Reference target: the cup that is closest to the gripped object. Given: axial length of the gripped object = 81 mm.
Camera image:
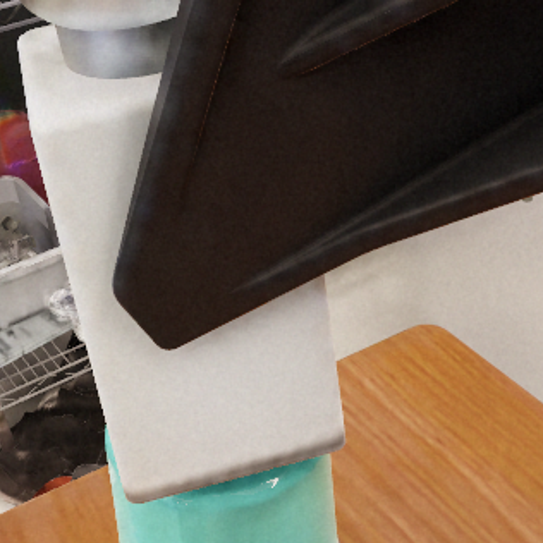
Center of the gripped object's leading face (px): [214, 404]
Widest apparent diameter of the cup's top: 222 px
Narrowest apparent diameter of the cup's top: 153 px
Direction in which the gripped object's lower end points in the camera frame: [0.14, 0.68, 0.72]
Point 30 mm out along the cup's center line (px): [197, 268]
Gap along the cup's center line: 3.0 mm
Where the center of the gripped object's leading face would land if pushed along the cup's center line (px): [216, 417]
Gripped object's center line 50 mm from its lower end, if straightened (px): [182, 111]

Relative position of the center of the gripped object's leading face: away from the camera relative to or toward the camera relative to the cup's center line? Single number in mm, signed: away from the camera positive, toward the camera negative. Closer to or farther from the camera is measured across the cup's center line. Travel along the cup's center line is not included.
-0.1

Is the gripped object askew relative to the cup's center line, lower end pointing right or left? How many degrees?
Right, 3.5 deg

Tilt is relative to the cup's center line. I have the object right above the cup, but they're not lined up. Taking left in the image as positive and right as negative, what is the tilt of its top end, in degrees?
3.5°

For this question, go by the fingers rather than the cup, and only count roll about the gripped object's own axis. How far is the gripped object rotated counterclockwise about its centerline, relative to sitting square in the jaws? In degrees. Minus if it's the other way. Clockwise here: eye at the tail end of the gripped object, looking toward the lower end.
-1.4

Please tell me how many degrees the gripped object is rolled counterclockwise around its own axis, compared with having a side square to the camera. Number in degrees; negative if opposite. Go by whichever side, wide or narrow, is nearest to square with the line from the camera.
5.1

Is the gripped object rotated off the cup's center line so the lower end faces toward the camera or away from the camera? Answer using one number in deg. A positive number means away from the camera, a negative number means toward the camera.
0.5
